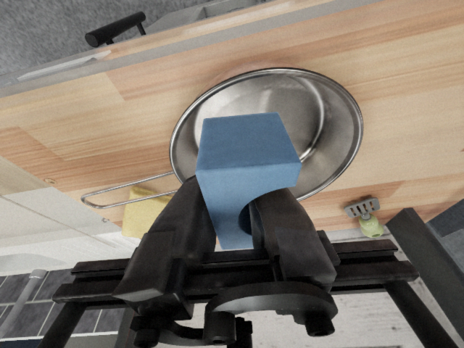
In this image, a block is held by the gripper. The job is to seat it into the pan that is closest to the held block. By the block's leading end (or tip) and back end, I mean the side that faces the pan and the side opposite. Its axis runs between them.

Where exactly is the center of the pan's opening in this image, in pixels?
(263, 167)
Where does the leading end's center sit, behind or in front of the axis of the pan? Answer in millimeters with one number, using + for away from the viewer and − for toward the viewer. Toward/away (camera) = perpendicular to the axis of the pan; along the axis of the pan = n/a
-6.3
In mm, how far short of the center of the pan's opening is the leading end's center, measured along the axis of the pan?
4.1 mm
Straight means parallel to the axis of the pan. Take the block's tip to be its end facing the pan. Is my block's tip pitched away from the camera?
Yes.
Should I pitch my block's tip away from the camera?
No.
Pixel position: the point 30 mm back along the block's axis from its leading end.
(248, 221)
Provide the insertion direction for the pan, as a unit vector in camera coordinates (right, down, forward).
[-0.05, -0.75, 0.66]
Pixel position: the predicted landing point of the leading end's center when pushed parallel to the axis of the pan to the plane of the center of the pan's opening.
(242, 163)
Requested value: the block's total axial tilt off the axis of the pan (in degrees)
2 degrees
